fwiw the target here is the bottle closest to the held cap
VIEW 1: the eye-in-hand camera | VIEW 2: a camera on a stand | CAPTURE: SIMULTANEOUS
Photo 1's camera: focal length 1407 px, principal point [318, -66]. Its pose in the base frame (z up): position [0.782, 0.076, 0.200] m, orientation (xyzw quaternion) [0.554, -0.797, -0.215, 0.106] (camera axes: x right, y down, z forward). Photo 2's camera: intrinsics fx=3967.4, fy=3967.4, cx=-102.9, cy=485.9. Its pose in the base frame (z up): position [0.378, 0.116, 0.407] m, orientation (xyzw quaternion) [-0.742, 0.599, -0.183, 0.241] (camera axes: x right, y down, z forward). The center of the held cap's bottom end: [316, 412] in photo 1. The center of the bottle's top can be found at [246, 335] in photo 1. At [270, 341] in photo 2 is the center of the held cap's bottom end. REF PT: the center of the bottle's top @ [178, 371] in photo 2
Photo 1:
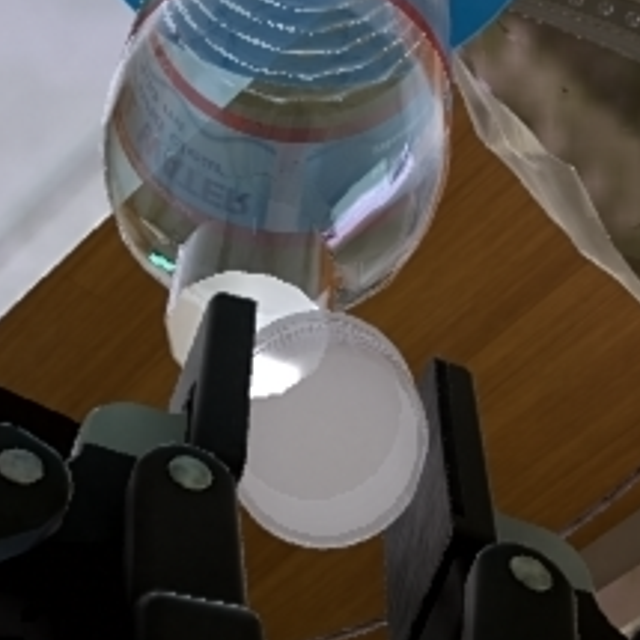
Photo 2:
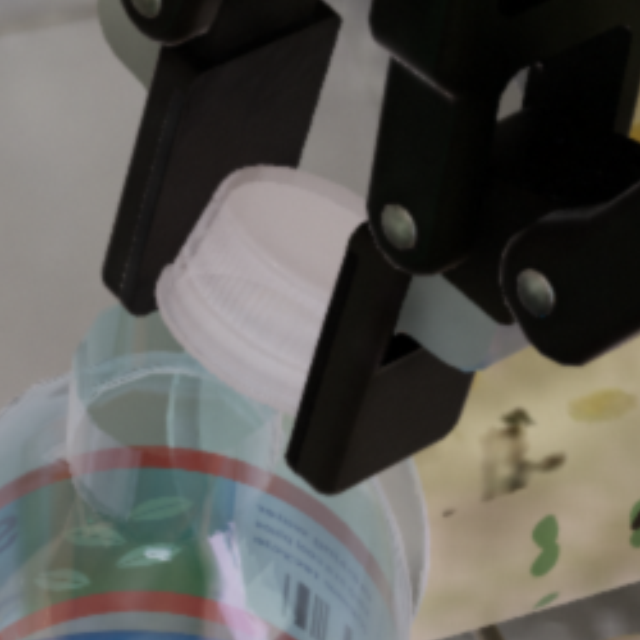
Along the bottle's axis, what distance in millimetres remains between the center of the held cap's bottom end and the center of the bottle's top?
14.1 mm
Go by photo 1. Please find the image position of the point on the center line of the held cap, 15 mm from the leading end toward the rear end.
[329, 447]
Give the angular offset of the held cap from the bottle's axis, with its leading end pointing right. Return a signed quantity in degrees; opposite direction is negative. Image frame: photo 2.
-23
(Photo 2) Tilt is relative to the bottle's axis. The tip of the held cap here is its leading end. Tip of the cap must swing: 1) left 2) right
2
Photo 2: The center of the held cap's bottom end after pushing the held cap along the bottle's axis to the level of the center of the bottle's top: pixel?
[263, 416]
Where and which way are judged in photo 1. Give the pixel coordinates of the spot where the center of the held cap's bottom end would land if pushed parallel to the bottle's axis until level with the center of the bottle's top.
[323, 340]
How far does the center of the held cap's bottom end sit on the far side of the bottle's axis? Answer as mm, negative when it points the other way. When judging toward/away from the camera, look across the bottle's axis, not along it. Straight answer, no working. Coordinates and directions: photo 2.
-5.4
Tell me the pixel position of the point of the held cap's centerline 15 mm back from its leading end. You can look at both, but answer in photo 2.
[333, 234]
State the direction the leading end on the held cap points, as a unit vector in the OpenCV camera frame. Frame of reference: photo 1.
[-0.12, 0.04, 0.99]
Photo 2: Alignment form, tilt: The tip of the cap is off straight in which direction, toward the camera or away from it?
The tip is off straight by 23° toward the camera.
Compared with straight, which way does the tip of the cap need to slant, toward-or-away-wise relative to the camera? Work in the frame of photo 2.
Away from the camera
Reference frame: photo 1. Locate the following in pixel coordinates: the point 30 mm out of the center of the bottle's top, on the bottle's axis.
[220, 500]
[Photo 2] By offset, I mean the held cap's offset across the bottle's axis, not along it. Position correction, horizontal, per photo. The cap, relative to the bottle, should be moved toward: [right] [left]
Left
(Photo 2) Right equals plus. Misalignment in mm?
10.0 mm
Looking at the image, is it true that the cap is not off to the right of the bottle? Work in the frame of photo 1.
No
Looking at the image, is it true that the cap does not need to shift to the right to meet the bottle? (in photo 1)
Yes
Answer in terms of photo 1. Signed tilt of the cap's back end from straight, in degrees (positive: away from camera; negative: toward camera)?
-31°
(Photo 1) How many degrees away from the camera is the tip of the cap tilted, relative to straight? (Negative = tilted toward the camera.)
31°
